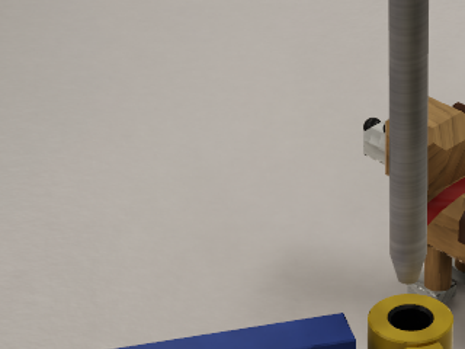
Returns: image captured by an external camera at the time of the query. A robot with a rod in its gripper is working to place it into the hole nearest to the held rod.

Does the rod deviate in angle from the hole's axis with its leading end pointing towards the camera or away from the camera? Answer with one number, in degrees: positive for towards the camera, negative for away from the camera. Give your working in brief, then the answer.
Leading end at (408, 278)
30 mm back along its center line: (408, 116)
If it were straight, that would be at (411, 116)
The difference has a component of 0.9 px away from the camera
At about 3.3 px/mm, that's 0.9 / 3.3 = 0.3 mm
Its rear end leans asin(0.3 / 30) = 1° that way, so its leading end points towards the camera
So: 1

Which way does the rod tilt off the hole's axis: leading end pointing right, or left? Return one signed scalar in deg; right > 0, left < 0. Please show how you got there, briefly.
Leading end at (408, 278)
30 mm back along its center line: (408, 116)
If it were straight, that would be at (411, 116)
The difference has a component of 3.1 px left
At about 6.52 px/mm, that's 3.1 / 6.52 = 0.5 mm
Its rear end leans asin(0.5 / 30) = 1° that way, so its leading end points right
So: 1

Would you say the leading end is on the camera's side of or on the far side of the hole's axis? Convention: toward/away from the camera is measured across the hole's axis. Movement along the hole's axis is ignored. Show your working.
Leading end at (408, 278), hole at (410, 317)
Gap along the axis ≈ 6.5 mm
Pushed straight in, it lands at (407, 311)
Its miss has a component of 5.8 px away from the camera
Scale that way ≈ 3.56 px/mm
Offset = 5.8 / 3.56 = 1.6 mm
So: Far side

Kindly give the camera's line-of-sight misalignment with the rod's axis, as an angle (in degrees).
56

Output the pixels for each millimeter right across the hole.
6.1

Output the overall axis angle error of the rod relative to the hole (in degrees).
1
